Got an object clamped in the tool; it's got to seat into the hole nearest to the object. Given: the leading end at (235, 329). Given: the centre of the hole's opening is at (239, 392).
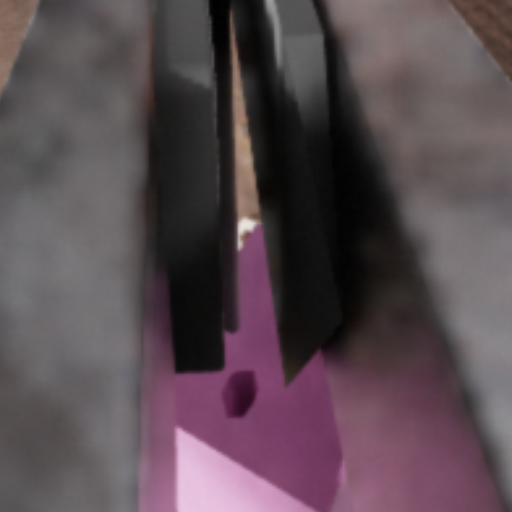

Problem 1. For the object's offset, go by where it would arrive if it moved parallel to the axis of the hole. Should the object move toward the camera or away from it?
away

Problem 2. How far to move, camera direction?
2 mm away from the camera.

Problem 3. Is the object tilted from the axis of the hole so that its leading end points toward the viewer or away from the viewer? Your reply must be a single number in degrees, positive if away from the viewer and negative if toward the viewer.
2

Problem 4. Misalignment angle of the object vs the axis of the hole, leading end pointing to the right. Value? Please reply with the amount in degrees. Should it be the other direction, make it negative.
1
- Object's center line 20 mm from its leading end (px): (223, 175)
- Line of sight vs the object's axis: 40 degrees
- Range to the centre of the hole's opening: 10.2 cm
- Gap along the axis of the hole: 10 mm
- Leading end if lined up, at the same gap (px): (235, 317)
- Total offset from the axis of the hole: 2 mm
